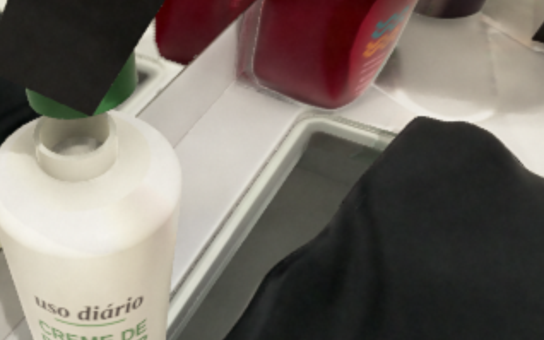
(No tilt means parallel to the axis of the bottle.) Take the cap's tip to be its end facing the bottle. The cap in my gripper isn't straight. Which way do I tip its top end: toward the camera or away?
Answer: Toward the camera.

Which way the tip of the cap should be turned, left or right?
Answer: It should be turned to the left.

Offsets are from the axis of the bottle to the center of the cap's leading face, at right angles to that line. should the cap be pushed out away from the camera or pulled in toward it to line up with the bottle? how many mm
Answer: pulled in toward the camera, 2.1 mm

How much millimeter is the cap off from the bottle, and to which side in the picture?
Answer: 3.6 mm to the right

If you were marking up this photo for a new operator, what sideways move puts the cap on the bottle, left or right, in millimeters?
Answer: Left, 3.6 mm

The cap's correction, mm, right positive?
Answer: -3.6 mm
